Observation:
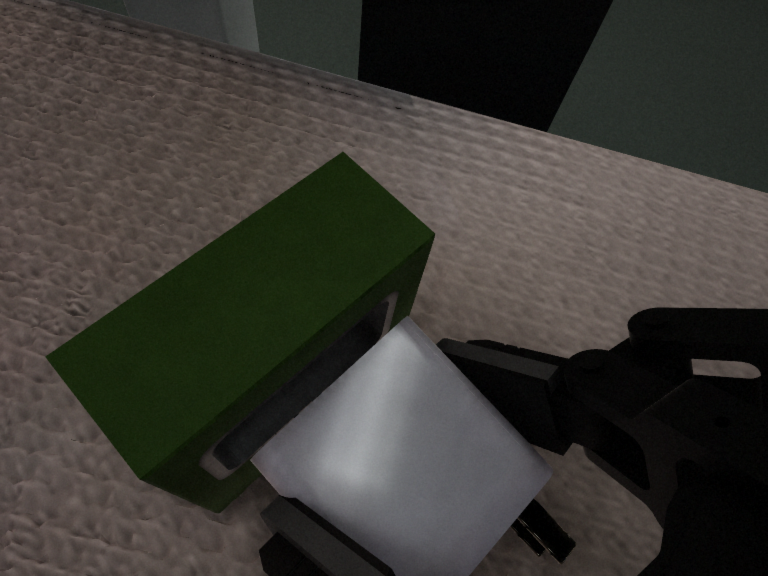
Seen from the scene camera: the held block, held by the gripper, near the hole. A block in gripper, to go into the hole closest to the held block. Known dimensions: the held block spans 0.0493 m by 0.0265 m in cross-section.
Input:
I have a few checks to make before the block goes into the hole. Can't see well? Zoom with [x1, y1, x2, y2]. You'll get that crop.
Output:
[130, 146, 560, 576]
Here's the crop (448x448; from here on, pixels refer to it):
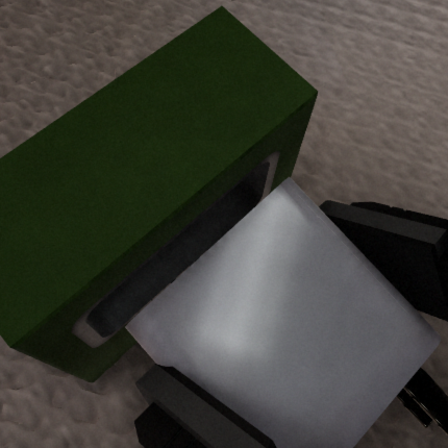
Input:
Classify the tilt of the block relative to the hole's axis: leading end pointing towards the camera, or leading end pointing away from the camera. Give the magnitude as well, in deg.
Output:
towards, 8 degrees
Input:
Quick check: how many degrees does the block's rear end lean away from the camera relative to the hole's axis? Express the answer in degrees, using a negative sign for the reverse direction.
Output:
8
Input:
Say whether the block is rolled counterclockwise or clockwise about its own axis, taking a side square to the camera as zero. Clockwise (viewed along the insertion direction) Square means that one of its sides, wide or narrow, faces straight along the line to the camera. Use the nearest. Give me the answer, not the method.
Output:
clockwise
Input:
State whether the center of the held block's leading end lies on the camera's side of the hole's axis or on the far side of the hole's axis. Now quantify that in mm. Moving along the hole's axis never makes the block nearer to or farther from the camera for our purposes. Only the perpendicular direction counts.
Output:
far side, 0.9 mm
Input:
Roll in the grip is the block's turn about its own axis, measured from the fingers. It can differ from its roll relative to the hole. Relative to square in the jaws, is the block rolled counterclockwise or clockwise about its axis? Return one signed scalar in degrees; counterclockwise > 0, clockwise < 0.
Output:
11
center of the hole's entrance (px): (186, 250)
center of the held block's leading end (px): (209, 253)
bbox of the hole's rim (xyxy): [81, 155, 271, 340]
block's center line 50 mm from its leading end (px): (357, 416)
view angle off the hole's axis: 77 degrees
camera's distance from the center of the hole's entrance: 14.1 cm
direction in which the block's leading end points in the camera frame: [-0.68, -0.72, 0.12]
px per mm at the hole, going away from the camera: 1.0
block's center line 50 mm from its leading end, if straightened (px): (365, 419)
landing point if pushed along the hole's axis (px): (197, 241)
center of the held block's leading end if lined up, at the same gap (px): (198, 263)
